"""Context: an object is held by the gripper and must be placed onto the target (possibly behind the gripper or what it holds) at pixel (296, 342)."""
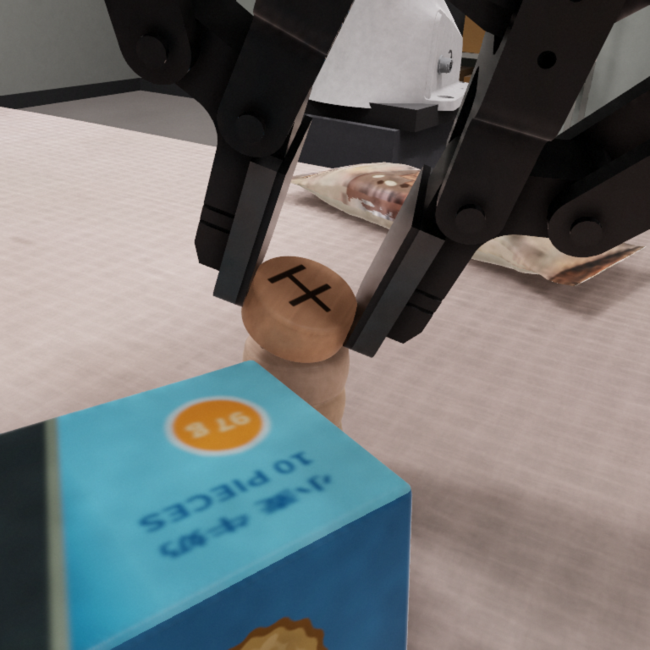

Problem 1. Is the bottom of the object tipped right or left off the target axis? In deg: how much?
left, 15.7°
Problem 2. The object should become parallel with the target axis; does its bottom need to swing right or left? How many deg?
right, 15.7°
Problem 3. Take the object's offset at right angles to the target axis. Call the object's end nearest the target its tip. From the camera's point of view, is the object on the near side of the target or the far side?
The near side.
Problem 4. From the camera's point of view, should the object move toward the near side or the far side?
Toward the far side.
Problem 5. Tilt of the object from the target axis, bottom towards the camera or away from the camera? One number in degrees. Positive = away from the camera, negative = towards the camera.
16.8
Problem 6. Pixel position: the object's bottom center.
(292, 324)
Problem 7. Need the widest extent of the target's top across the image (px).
104 px
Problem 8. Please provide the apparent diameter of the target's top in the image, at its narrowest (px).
49 px
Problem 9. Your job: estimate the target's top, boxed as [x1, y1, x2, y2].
[245, 319, 348, 368]
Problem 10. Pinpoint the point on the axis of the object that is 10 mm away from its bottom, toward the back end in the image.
(306, 292)
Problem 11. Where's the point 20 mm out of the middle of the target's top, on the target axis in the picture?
(300, 262)
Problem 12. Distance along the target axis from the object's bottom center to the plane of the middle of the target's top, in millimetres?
5.7 mm
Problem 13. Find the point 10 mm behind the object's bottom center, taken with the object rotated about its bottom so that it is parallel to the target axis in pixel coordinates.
(293, 283)
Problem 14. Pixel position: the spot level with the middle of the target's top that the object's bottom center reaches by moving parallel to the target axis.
(291, 346)
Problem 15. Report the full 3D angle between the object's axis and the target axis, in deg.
22.9°
